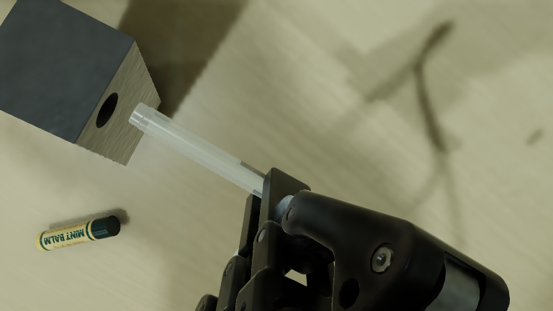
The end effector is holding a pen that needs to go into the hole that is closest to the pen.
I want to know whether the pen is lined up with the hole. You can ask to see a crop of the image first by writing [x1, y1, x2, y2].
[60, 40, 210, 190]
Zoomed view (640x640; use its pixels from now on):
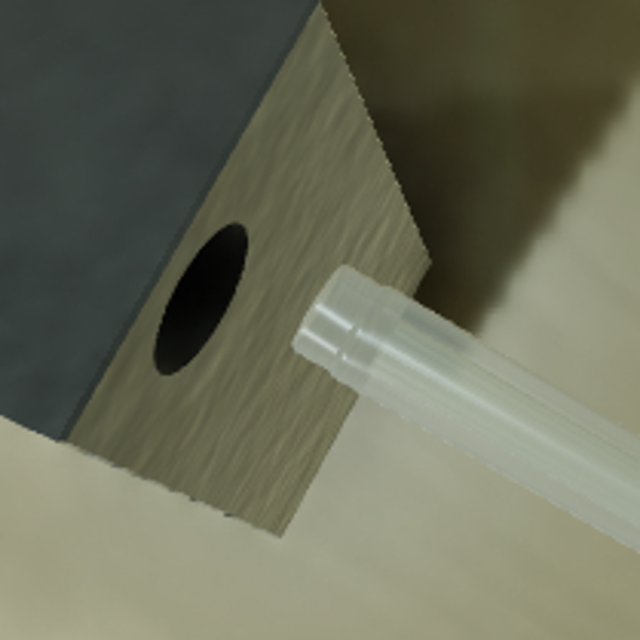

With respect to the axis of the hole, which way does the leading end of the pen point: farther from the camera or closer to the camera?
closer

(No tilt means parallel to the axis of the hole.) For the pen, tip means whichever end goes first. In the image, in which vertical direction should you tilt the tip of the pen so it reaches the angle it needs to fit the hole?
Down

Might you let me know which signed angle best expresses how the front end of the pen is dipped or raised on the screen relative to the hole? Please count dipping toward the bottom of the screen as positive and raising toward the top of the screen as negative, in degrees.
-5°

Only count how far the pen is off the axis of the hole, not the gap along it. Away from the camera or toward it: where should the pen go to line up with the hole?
Away from it

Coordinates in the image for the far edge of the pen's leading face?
[322, 308]

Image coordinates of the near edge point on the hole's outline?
[175, 287]

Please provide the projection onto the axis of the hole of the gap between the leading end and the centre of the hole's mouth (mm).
10.4

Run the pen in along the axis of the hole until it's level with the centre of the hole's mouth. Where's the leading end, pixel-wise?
[214, 255]
